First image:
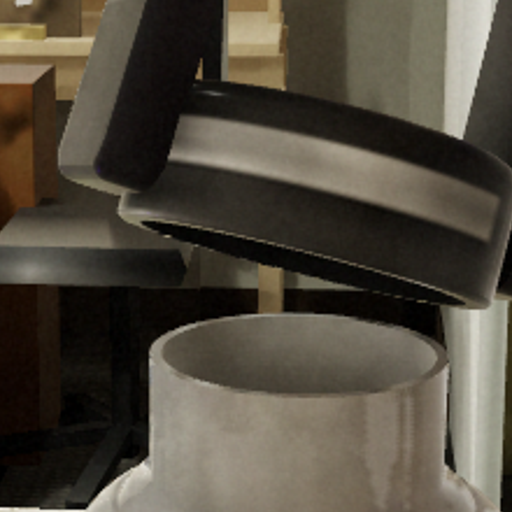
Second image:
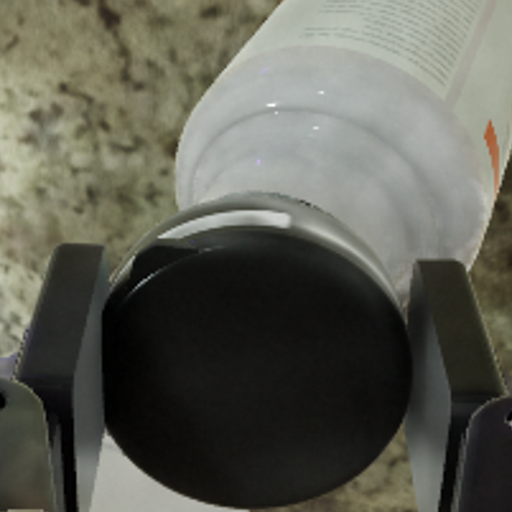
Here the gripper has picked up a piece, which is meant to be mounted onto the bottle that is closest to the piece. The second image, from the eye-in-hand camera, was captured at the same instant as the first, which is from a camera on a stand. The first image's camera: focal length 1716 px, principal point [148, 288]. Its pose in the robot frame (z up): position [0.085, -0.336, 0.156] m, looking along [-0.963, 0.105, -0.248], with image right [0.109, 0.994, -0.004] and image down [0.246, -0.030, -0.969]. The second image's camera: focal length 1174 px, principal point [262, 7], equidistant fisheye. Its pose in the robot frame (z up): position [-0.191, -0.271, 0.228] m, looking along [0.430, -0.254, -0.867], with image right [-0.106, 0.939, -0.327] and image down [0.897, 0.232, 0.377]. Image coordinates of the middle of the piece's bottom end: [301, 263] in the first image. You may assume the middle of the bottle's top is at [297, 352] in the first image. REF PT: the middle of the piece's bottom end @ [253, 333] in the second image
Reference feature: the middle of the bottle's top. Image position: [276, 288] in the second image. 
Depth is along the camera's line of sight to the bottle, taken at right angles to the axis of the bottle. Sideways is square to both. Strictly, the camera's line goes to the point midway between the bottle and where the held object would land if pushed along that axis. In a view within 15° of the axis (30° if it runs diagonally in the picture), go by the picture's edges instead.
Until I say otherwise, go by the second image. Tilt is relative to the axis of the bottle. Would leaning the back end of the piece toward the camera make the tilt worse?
Yes
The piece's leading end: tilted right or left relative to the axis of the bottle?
Left
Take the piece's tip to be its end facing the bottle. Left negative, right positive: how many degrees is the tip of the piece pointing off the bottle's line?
-11.8°
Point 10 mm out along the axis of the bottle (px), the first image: [299, 260]
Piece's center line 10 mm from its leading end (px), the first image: [324, 171]
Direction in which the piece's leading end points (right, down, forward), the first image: [-0.25, 0.97, -0.03]
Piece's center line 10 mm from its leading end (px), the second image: [251, 369]
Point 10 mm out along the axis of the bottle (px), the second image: [252, 330]
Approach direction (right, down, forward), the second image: [0.33, -0.38, 0.87]
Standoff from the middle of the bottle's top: 10 mm
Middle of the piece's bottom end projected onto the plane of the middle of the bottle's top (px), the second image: [276, 291]
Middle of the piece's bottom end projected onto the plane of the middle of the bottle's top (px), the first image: [299, 353]
